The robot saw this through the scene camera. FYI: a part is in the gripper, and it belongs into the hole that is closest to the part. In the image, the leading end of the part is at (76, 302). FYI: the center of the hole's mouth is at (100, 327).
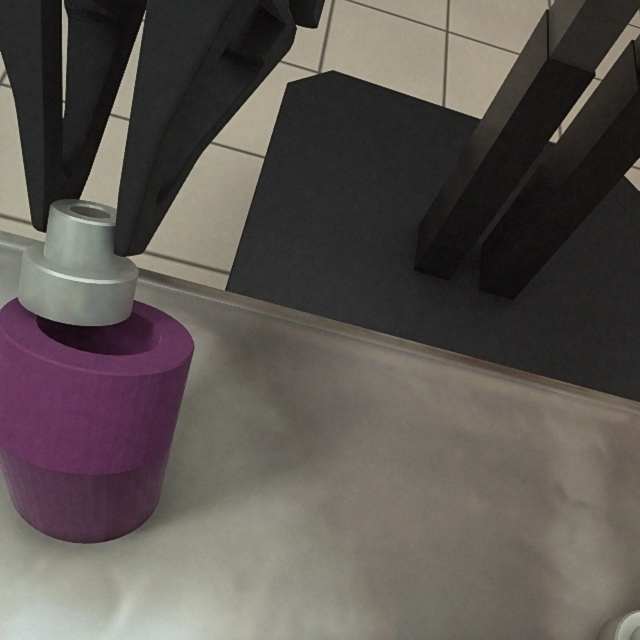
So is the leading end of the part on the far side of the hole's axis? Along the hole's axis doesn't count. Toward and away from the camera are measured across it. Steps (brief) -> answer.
Leading end at (76, 302), hole at (100, 327)
Gap along the axis ≈ 2.0 mm
Pushed straight in, it lands at (74, 309)
Its miss has a component of 13.4 px to the far side
Scale that way ≈ 1.51 px/mm
Offset = 13.4 / 1.51 = 8.9 mm
Answer: Yes
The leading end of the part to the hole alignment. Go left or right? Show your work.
Leading end at (76, 302), hole at (100, 327)
Gap along the axis ≈ 2.0 mm
Pushed straight in, it lands at (74, 309)
Its miss has a component of 28.5 px left
Scale that way ≈ 3.92 px/mm
Offset = 28.5 / 3.92 = 7.3 mm
Answer: Right
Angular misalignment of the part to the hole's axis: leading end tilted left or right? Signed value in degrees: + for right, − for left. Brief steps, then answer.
Leading end at (76, 302)
20 mm back along its center line: (87, 232)
If it were straight, that would be at (88, 232)
The difference has a component of 0.8 px left
At about 4.04 px/mm, that's 0.8 / 4.04 = 0.2 mm
Its tail end leans asin(0.2 / 20) = 1° that way, so its leading end points right
Answer: 1
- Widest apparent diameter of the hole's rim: 127 px
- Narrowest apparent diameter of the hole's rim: 50 px
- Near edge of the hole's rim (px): (96, 353)
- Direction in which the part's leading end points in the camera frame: [-0.26, 0.90, 0.34]
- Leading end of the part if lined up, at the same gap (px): (101, 320)
